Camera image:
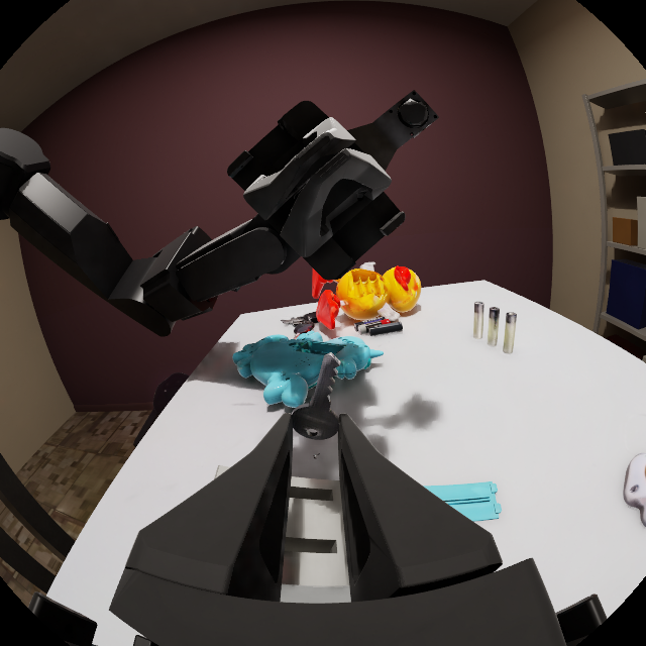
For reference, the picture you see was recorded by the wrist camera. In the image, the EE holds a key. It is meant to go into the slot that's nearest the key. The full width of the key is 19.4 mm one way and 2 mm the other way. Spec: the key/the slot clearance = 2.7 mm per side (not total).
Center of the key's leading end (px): [310, 437]
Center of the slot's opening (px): [308, 493]
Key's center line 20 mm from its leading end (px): [319, 403]
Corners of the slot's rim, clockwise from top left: [284, 485], [332, 489], [333, 500], [283, 496]
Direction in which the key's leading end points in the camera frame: [-0.19, 0.87, 0.45]
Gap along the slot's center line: 40.0 mm
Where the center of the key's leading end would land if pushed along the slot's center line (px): [298, 490]
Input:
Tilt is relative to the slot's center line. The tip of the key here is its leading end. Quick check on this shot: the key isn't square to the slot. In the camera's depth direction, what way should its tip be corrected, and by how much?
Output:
Toward the camera, 5.8°
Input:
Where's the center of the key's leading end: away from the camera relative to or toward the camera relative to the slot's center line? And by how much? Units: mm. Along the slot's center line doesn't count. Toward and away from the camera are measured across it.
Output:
0.6 mm away
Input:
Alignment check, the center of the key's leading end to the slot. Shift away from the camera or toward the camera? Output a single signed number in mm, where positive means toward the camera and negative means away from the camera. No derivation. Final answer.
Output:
0.6
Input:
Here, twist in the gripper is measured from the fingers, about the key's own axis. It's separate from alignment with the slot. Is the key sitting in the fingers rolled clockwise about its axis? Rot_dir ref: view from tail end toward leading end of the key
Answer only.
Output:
Yes
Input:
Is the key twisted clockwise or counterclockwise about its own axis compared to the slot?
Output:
Clockwise
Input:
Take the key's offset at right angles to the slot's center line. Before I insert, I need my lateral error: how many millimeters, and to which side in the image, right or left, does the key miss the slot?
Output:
5.1 mm, left
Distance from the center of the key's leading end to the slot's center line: 5.2 mm
